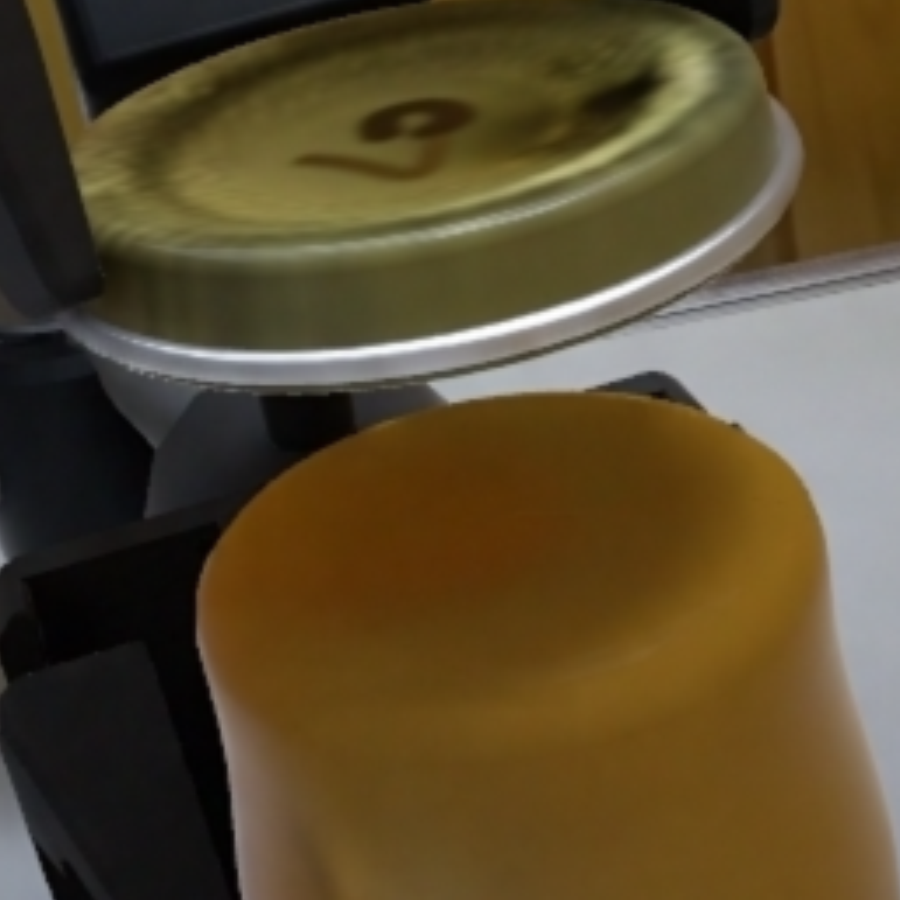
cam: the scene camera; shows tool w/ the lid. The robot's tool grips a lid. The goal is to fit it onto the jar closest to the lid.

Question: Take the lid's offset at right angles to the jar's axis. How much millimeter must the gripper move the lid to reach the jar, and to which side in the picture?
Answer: 1 mm to the right
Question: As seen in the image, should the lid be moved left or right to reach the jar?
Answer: Right
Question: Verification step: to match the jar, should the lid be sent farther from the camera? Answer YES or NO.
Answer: NO
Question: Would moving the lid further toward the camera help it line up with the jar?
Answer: Yes
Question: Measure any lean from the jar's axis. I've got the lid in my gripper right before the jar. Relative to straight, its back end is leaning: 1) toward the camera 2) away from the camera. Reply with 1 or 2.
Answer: 1
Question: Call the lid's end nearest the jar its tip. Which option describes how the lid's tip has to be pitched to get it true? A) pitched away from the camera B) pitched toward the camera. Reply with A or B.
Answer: B
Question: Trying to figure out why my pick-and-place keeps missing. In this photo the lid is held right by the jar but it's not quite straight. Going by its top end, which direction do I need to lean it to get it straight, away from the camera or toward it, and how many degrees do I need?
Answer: Away from the camera, 4°
